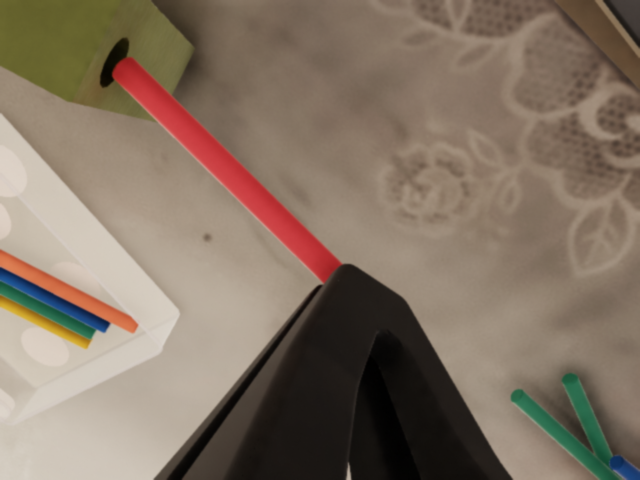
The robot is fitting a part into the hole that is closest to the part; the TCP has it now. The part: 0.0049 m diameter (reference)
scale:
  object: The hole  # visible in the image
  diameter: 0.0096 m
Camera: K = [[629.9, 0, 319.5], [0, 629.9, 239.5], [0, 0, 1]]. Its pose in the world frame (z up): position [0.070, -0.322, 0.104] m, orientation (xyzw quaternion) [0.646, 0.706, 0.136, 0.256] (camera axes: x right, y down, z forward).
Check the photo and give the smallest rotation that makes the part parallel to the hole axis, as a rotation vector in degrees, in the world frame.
[-10, 5, 12]

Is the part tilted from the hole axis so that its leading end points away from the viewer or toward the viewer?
away

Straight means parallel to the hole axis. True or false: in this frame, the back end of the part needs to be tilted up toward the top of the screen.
True

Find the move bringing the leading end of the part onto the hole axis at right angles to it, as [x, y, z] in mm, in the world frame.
[0.2, -0.1, -0.4]

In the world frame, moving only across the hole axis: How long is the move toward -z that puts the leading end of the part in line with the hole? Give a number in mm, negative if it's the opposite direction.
0.4

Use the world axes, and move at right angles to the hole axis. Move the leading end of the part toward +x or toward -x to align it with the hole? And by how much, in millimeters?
+x, 0.2 mm

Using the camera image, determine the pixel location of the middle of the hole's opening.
(114, 62)

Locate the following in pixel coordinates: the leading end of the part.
(121, 65)

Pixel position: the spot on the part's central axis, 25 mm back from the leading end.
(226, 168)

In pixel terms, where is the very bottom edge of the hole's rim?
(102, 88)

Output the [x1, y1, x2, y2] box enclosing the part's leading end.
[110, 55, 131, 76]

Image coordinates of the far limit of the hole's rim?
(122, 66)

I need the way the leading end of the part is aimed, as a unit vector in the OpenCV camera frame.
[-0.71, -0.70, -0.05]

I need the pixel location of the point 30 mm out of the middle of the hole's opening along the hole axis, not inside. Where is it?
(269, 146)

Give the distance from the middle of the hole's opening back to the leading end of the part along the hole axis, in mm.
1.3 mm

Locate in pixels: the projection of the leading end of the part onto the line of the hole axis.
(121, 66)

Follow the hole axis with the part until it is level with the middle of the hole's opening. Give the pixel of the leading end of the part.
(114, 62)
